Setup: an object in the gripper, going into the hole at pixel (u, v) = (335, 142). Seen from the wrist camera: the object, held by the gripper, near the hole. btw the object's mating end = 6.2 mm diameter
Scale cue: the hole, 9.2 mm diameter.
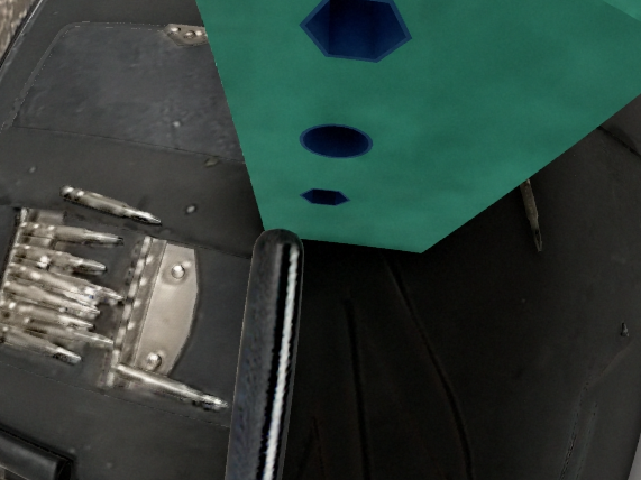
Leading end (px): [281, 227]
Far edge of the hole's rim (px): [333, 156]
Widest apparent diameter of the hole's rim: 66 px
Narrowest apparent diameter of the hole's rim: 31 px
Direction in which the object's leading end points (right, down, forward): [0.10, -0.99, -0.04]
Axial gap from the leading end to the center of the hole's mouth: 16 mm
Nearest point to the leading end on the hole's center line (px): [328, 251]
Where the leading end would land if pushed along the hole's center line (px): [293, 102]
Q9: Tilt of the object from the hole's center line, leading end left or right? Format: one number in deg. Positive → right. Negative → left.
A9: 0
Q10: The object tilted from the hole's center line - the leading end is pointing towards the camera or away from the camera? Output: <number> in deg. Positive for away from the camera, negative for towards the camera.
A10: -5
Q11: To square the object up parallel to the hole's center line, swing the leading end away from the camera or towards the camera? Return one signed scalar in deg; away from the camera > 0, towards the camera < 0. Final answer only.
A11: 5
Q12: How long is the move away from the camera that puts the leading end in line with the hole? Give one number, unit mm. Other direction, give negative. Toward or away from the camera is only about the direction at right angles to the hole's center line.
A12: 9
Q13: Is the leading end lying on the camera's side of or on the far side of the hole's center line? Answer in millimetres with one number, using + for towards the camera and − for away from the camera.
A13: 9
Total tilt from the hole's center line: 5 degrees
